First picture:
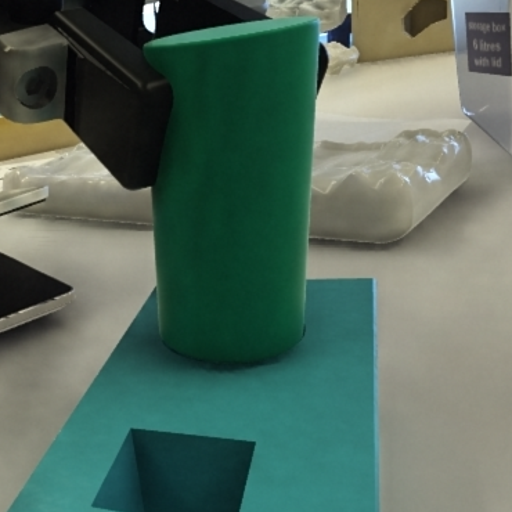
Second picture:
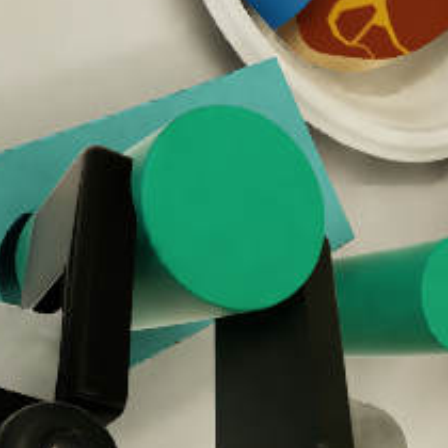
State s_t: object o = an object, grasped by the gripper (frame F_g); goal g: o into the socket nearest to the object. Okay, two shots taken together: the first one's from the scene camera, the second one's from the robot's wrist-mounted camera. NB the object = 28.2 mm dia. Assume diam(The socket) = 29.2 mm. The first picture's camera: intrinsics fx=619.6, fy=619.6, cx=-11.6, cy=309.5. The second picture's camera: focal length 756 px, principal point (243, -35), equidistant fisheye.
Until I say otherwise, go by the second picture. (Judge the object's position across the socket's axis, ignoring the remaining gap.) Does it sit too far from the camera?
Yes.
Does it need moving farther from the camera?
No.
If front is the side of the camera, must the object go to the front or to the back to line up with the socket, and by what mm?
To the front, 3 mm.
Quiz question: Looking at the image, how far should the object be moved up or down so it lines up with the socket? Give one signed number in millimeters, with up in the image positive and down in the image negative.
-1 mm
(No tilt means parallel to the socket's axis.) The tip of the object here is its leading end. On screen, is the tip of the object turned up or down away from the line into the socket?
down
